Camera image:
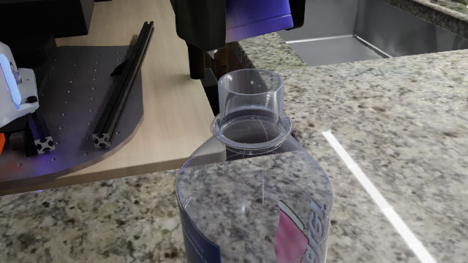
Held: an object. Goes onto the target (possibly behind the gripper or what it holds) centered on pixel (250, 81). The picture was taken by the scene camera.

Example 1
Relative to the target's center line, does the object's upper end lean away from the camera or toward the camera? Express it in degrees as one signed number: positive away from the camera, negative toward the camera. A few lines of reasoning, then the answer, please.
Bottom at (250, 36)
10 mm back along its center line: (244, 8)
If it were straight, that would be at (250, 8)
The difference has a component of 2.1 px away from the camera
At about 0.74 px/mm, that's 2.1 / 0.74 = 2.8 mm
Its upper end leans asin(2.8 / 10) = 16° that way, so its bottom points toward the camera
Final answer: 16
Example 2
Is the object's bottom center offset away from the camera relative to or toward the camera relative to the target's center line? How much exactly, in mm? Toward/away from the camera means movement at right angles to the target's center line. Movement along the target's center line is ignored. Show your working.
Bottom at (250, 36), target at (250, 81)
Gap along the axis ≈ 17.4 mm
Pushed straight on, it lands at (251, 81)
Its miss has a component of 0.3 px away from the camera
Scale that way ≈ 1.09 px/mm
Offset = 0.3 / 1.09 = 0.3 mm
Final answer: Away, 0.3 mm
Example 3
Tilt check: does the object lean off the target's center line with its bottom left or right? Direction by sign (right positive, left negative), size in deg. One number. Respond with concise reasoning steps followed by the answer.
Bottom at (250, 36)
10 mm back along its center line: (244, 8)
If it were straight, that would be at (250, 8)
The difference has a component of 5.7 px left
At about 2.87 px/mm, that's 5.7 / 2.87 = 2.0 mm
Its upper end leans asin(2.0 / 10) = 12° that way, so its bottom points right
Final answer: 12
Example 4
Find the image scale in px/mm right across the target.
2.6
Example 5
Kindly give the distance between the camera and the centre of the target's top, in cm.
15.4 cm
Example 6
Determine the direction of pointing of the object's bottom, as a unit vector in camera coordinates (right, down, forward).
[0.22, 0.95, 0.24]
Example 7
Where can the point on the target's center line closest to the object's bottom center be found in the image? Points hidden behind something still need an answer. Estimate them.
(250, 36)
